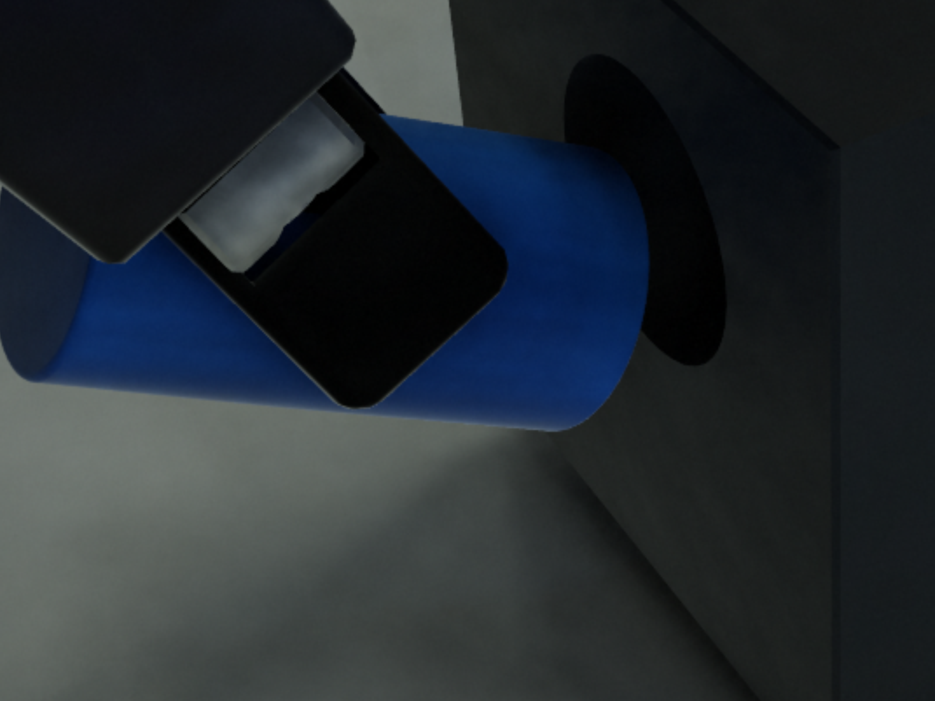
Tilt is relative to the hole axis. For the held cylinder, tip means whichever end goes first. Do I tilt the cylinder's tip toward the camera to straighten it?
Yes.
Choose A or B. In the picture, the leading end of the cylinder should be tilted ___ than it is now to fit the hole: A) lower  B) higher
B
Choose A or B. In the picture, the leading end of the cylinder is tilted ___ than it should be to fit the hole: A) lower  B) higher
A
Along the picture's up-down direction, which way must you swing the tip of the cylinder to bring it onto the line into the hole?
Upward
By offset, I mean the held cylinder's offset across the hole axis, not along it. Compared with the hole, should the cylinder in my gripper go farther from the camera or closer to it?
It should go closer to the camera.
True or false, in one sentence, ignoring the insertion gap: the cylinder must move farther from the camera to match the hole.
False, it must not move farther from the camera.
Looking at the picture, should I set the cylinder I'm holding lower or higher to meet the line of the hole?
higher
